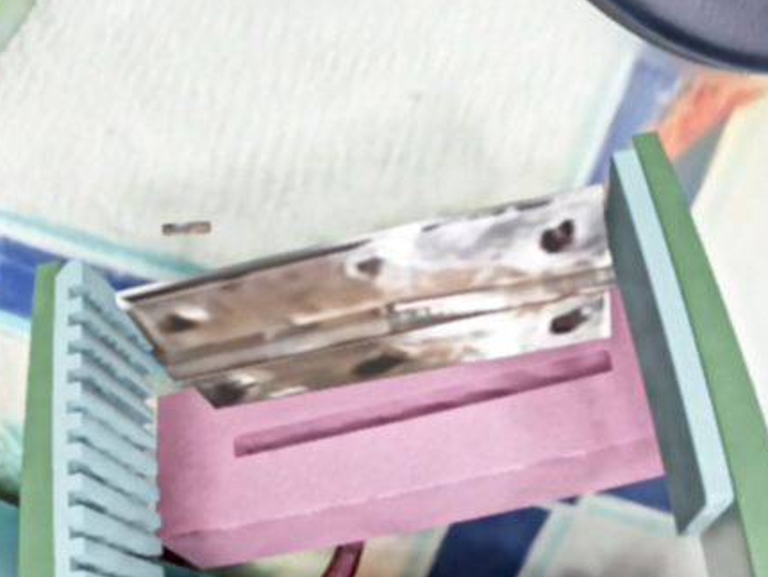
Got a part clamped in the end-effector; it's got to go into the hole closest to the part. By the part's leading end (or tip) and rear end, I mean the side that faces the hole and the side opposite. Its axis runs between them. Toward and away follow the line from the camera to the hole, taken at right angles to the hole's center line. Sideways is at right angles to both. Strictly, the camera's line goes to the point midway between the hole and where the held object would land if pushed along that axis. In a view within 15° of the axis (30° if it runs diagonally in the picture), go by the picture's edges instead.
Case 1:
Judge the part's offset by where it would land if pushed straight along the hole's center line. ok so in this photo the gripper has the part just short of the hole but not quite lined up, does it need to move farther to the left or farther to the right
farther to the left

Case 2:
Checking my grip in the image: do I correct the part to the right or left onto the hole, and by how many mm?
Left, 2 mm

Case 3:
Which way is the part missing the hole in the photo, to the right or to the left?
It's missing it to the right.

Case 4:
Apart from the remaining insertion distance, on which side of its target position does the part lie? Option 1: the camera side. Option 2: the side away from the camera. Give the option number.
1

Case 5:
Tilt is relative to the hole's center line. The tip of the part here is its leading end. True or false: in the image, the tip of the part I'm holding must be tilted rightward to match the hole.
True

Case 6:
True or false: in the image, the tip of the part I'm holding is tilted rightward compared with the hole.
False

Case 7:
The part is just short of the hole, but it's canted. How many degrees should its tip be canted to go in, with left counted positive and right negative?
-5°

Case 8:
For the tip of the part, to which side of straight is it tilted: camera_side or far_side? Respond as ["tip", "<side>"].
["tip", "far_side"]

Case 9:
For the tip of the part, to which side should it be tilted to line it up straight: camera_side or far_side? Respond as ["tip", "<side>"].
["tip", "camera_side"]

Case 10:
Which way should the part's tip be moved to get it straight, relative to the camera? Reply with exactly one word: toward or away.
toward
